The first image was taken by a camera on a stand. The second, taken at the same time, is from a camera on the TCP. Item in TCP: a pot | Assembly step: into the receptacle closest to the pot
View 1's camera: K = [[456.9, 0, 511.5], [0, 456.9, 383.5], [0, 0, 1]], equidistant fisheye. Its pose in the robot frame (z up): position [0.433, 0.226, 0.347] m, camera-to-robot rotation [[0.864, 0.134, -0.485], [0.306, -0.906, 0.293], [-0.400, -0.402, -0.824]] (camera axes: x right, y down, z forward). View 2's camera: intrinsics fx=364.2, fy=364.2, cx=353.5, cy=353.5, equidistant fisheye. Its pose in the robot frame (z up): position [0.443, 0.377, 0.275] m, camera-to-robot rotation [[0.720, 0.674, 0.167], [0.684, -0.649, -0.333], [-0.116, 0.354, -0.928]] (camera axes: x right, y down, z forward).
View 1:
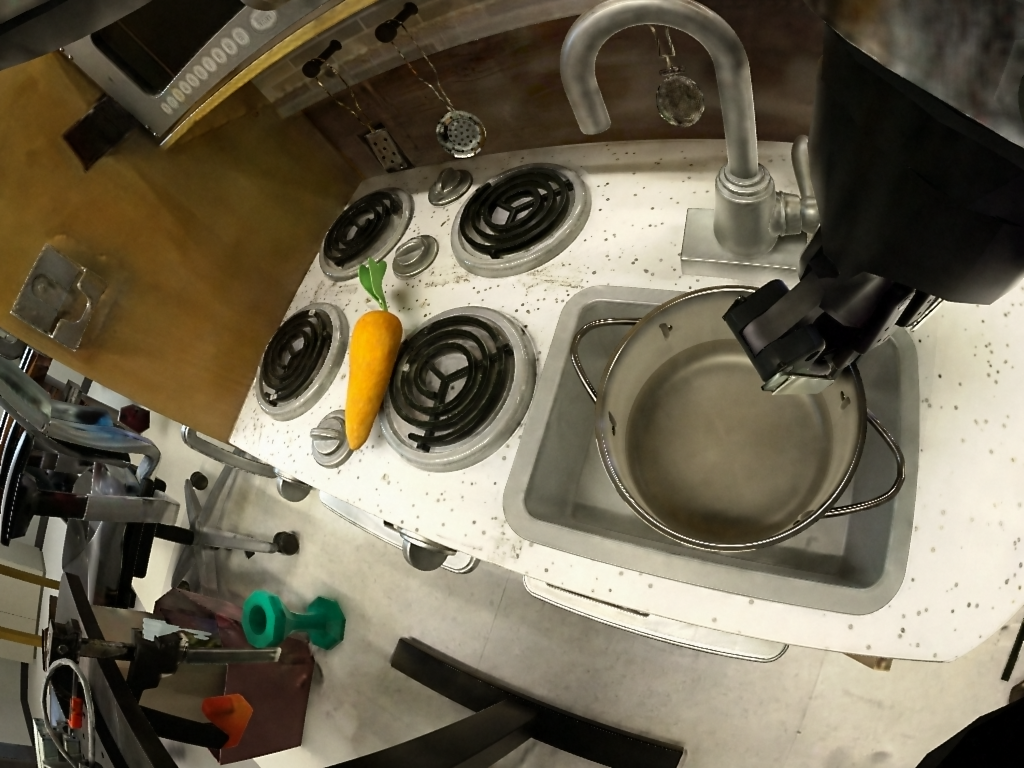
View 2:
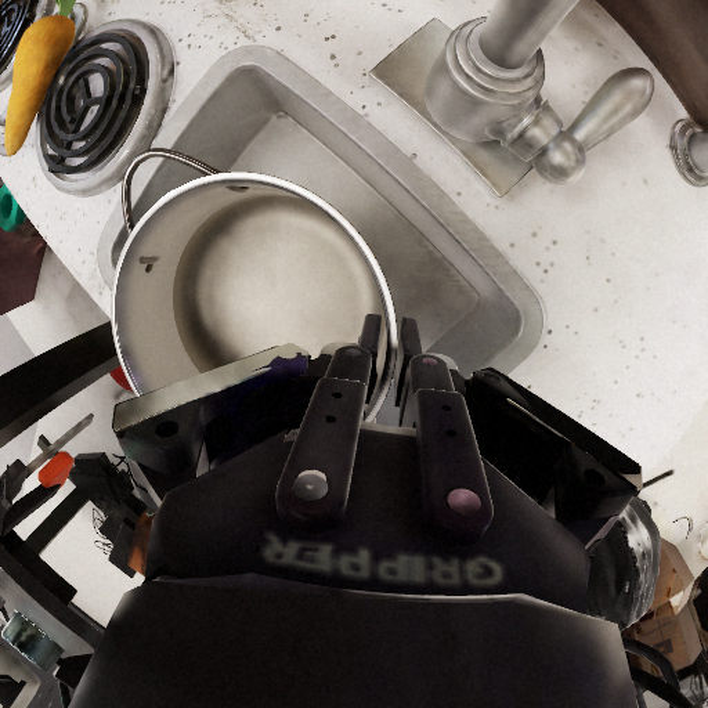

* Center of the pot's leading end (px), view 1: (728,443)
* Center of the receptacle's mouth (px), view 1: (724,426)
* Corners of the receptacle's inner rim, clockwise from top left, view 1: (583,299), (898,334), (881,592), (517,513)
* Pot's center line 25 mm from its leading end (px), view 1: (729,429)
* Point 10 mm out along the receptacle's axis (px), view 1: (724,420)
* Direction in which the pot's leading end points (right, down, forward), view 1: [0.41, 0.41, 0.82]
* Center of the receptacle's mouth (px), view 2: (290,280)
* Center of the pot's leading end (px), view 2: (278,304)
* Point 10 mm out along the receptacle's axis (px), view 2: (285,284)
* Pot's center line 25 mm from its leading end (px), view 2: (262,315)
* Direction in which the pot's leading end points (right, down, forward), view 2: [0.12, -0.34, 0.93]
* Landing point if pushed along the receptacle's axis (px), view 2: (282,301)
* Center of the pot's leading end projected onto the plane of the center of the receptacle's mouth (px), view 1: (728,447)
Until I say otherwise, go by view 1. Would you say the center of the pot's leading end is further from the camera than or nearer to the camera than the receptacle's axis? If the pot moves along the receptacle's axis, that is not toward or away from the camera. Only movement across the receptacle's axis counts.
Nearer
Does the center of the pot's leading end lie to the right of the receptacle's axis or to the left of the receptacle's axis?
Right
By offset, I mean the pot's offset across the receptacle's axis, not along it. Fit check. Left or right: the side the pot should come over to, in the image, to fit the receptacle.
Left
